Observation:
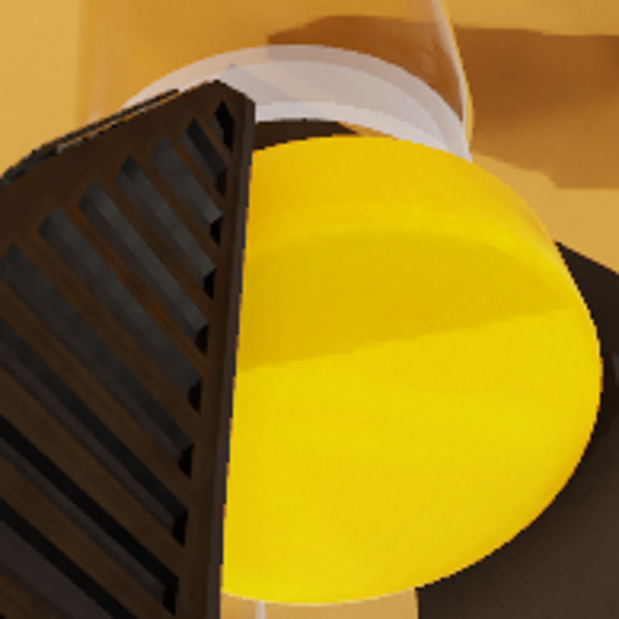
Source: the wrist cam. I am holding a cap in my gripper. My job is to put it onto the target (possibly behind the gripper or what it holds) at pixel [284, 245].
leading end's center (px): [325, 334]
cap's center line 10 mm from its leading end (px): [344, 414]
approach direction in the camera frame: [-0.06, -0.65, 0.76]
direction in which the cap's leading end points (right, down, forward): [-0.11, -0.45, 0.89]
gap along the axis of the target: 9 mm
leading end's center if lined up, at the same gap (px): [293, 324]
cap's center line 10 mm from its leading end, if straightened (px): [338, 433]
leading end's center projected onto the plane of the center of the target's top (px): [315, 255]
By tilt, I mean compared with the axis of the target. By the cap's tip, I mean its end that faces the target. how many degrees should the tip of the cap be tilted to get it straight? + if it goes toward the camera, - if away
+13°
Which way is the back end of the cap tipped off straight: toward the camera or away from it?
The back end is tipped toward the camera.
